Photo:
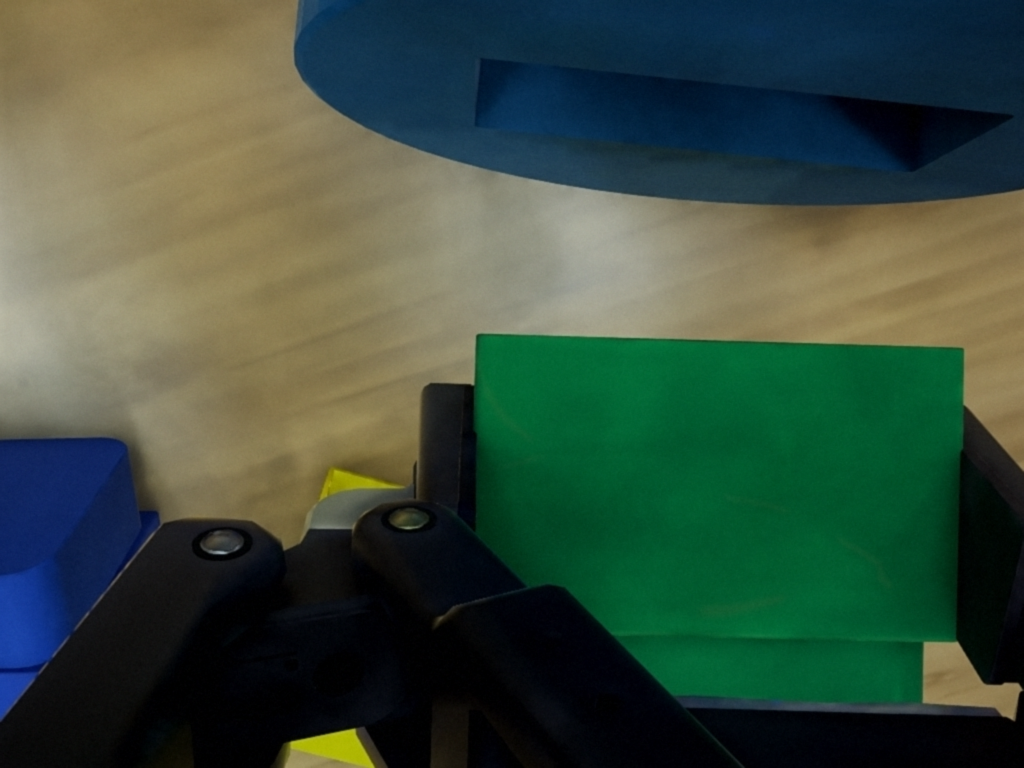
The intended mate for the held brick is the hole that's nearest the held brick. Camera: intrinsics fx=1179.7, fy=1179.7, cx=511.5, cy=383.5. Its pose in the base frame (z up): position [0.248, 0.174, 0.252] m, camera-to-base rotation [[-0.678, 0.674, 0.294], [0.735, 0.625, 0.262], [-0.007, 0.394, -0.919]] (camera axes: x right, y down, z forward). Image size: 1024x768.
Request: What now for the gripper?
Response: Swing the held brick's rear end 4 deg left, pivoting on its leading end. Move the held brick 8.7 mm to the near side. Then push it straight in.
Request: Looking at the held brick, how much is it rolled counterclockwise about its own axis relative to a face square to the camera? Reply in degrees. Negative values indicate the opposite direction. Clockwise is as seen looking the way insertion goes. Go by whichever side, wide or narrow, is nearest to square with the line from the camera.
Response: -11
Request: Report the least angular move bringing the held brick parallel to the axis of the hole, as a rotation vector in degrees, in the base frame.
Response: [1, 1, -4]
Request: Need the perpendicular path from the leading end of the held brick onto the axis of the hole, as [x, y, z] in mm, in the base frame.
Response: [-1.7, -3.6, 7.7]
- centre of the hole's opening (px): [718, 121]
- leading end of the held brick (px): [699, 348]
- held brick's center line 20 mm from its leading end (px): [696, 490]
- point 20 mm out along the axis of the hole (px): [705, 269]
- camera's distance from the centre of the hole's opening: 16.5 cm
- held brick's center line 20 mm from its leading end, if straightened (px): [686, 489]
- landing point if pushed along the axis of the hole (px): [718, 137]
